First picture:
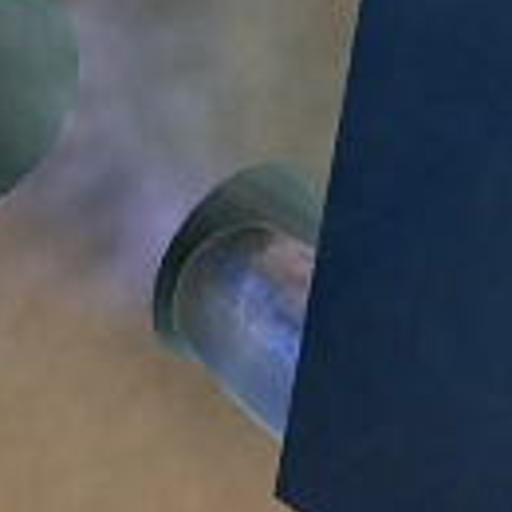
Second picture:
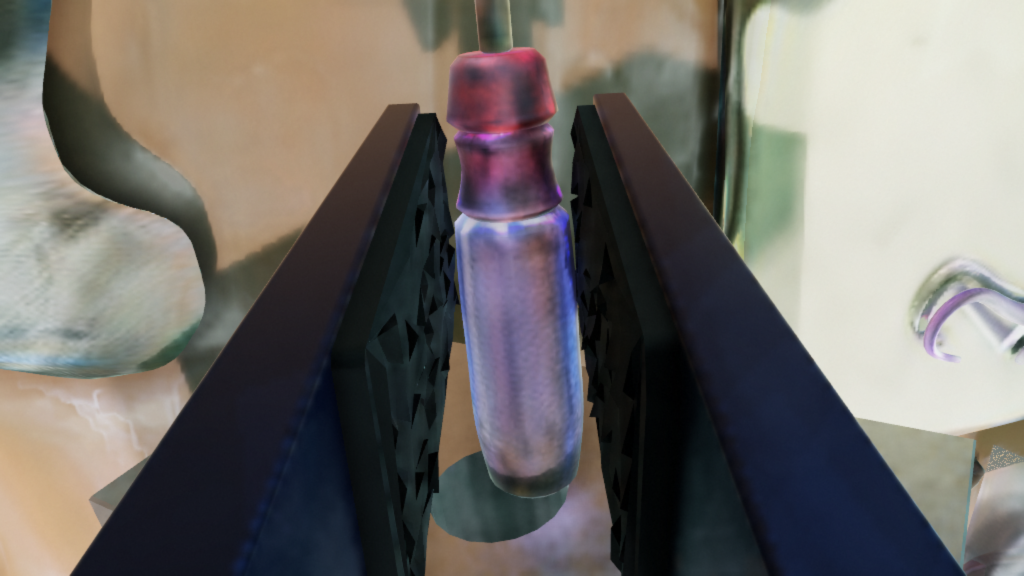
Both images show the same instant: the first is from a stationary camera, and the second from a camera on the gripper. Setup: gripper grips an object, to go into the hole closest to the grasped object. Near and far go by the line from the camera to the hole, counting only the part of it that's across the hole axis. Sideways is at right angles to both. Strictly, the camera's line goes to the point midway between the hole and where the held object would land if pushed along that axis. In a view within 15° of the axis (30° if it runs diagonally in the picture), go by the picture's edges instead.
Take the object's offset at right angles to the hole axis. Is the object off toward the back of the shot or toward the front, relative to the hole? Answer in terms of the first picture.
Toward the front
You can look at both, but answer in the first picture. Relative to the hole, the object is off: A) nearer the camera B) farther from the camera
A
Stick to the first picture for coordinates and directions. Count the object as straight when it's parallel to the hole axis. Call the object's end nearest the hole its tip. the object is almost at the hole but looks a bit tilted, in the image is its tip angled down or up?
its tip is angled up.
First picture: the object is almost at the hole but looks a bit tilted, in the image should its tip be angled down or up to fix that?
its tip should be angled down.
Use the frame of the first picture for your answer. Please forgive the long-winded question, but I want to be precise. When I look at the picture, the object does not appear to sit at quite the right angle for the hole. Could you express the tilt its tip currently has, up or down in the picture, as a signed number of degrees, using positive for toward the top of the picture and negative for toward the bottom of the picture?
+4.8°
